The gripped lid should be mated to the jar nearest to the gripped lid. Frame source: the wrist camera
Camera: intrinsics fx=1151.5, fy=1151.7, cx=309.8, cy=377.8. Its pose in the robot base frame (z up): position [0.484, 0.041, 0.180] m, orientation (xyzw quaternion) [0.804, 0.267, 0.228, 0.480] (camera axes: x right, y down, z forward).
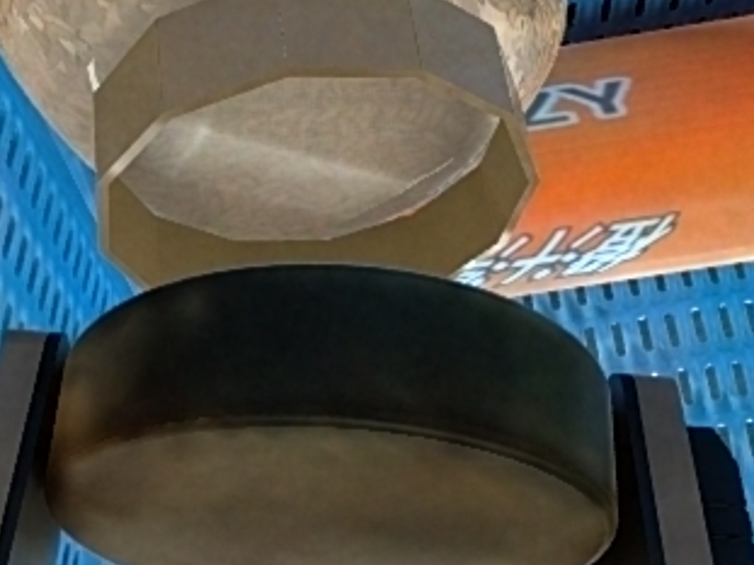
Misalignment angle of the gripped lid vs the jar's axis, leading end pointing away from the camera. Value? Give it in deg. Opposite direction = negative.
1
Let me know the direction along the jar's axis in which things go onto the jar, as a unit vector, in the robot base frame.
[0.00, 0.00, -1.00]
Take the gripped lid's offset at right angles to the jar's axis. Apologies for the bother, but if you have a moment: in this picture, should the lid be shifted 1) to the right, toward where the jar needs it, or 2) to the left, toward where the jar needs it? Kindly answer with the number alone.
1
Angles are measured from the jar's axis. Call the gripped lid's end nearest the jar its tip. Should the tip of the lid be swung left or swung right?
It should be swung left.
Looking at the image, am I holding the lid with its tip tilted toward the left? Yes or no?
No
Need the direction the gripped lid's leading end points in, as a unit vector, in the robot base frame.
[0.13, 0.10, -0.99]
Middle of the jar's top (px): (315, 216)
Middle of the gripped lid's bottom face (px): (335, 401)
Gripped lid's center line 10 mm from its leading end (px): (331, 476)
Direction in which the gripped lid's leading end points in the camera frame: [0.06, -0.89, 0.44]
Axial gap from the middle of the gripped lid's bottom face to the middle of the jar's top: 26.8 mm
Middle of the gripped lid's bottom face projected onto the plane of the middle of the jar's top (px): (310, 219)
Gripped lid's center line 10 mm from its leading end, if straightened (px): (345, 476)
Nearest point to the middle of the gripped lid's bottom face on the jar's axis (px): (340, 398)
